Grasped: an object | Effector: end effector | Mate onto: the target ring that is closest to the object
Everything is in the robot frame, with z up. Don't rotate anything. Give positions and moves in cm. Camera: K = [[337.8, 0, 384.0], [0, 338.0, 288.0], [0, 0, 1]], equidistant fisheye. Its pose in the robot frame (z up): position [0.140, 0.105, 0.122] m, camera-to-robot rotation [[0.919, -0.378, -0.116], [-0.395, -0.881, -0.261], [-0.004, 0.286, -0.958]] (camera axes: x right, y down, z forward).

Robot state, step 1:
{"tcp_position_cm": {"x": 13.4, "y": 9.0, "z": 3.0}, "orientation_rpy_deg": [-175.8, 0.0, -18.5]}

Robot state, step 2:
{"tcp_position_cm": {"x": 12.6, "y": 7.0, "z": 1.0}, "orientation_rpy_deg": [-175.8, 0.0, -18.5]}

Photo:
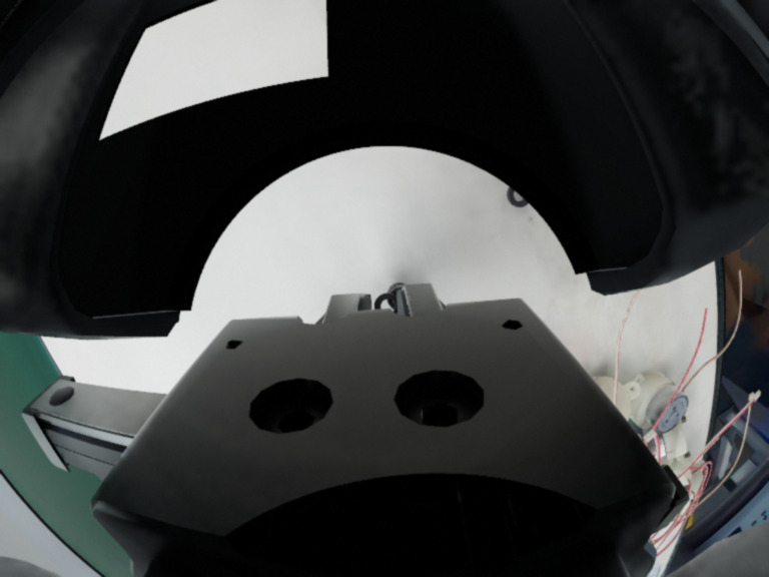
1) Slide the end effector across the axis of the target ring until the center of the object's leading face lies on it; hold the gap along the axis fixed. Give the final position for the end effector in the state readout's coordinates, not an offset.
{"x": 13.1, "y": 6.9, "z": 1.0}
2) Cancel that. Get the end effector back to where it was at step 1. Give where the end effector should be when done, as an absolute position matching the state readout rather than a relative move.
{"x": 13.4, "y": 9.0, "z": 3.0}
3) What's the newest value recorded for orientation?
[-175.8, 0.0, -18.5]
